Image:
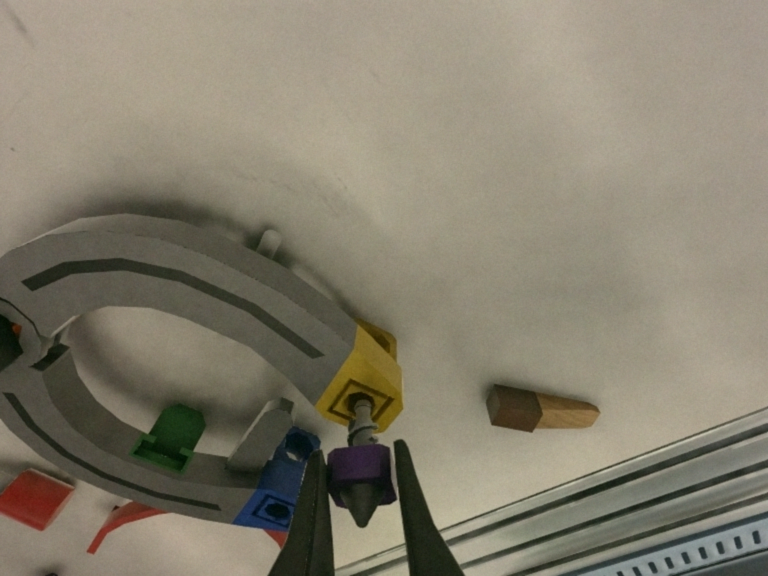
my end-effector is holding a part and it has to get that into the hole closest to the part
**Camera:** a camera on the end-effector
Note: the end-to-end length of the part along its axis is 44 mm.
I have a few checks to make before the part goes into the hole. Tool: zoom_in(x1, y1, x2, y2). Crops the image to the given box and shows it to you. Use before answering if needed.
zoom_in(300, 340, 440, 480)
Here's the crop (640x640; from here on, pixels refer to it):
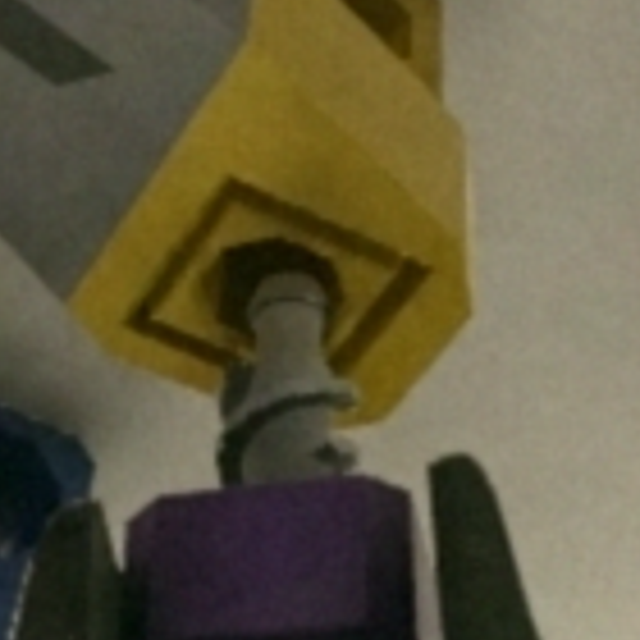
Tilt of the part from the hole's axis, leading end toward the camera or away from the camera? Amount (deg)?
10° toward
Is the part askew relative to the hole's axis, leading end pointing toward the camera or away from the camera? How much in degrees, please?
10° toward
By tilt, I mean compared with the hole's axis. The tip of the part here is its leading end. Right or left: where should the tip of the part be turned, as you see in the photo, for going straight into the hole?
right
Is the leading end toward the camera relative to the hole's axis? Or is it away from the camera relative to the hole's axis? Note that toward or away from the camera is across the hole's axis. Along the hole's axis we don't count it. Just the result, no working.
Toward
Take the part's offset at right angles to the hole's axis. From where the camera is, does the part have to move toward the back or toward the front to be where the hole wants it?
back
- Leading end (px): (289, 287)
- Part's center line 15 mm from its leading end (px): (287, 451)
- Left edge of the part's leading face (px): (252, 286)
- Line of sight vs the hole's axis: 45°
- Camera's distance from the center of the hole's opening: 16.8 cm
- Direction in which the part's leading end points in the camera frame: [-0.03, -0.64, 0.77]
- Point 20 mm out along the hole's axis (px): (250, 488)
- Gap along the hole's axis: 2.3 mm
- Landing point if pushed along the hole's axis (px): (291, 267)
